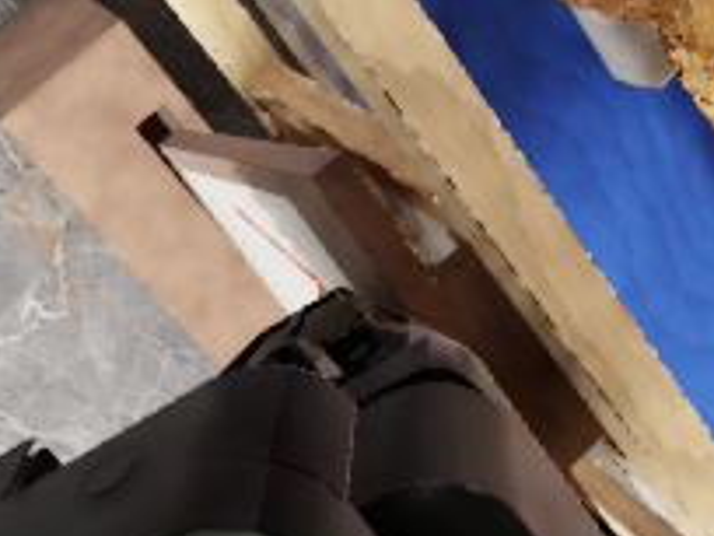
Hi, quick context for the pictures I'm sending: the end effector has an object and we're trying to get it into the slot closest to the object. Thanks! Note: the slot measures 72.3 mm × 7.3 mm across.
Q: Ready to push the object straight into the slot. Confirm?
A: No. Tilt the object's tail end 2° to the right and 12° toward the bottom of the picture, pivoting on its leading end. Twist it 4° anticlockwise, as seen from its tail end. Shift the object 3.2 mm to the right. Then guide it straight in.
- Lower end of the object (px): [283, 288]
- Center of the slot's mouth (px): [260, 248]
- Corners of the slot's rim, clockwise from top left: [134, 128], [164, 102], [372, 354], [346, 377]
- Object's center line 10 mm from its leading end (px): [300, 297]
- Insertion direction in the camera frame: [-0.38, -0.22, 0.90]
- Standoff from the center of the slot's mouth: 21.0 mm
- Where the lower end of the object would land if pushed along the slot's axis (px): [245, 251]
